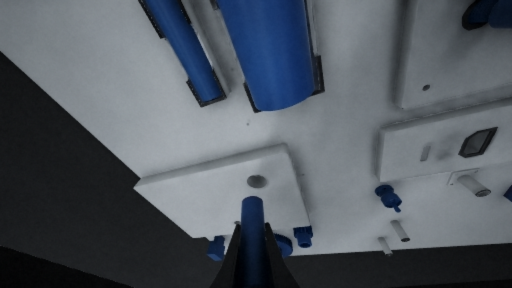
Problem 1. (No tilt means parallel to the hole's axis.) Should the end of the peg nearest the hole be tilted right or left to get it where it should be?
right
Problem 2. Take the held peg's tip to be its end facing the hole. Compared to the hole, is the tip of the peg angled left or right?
Left.
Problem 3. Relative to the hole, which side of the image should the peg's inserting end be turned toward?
Right
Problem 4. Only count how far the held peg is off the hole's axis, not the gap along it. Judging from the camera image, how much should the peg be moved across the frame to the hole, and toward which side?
2.0 mm toward the right
